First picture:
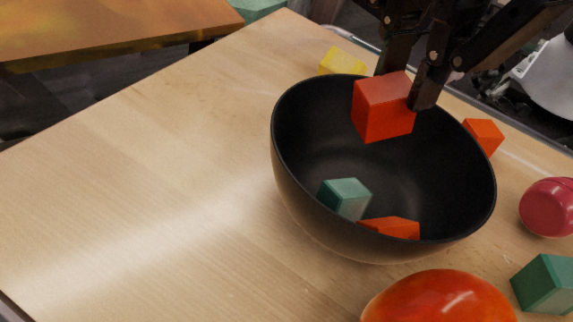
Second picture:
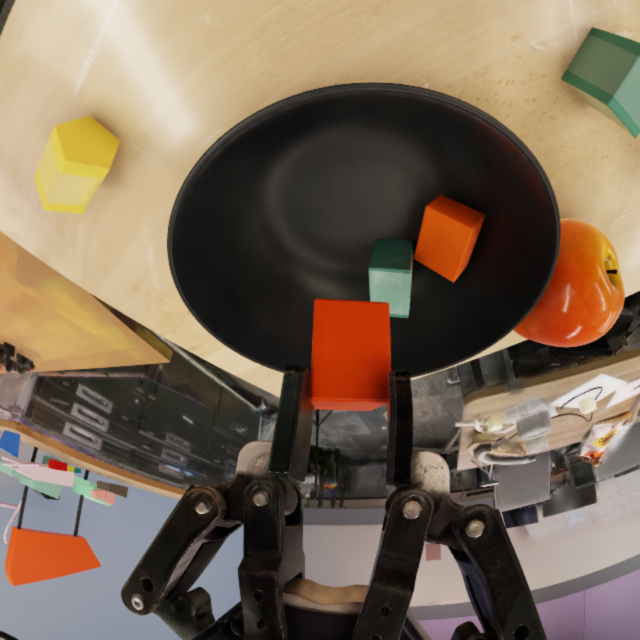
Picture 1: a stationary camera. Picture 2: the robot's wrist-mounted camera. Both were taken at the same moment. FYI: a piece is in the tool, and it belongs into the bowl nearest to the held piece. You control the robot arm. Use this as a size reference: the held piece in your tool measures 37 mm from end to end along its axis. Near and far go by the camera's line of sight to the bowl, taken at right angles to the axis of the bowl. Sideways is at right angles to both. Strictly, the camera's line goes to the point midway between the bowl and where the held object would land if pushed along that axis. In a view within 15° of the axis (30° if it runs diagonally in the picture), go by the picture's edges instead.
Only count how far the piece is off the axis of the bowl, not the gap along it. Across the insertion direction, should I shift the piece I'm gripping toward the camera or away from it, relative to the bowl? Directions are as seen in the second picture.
I should shift it toward the camera.

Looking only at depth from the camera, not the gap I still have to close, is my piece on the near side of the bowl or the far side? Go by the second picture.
It's on the far side.

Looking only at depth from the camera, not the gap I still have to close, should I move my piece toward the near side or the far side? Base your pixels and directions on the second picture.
Toward the near side.

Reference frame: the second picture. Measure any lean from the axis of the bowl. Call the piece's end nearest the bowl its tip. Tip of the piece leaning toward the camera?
Yes

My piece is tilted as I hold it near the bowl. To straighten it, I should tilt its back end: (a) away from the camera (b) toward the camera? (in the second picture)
b

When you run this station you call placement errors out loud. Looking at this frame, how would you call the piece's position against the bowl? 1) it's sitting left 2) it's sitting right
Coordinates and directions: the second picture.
1

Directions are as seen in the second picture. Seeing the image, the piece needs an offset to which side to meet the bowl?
The right

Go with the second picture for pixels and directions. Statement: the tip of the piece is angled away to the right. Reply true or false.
true

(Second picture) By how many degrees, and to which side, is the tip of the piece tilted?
3° to the right

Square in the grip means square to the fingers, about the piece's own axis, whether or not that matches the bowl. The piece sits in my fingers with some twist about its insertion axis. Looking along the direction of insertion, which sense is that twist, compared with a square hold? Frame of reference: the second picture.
Clockwise
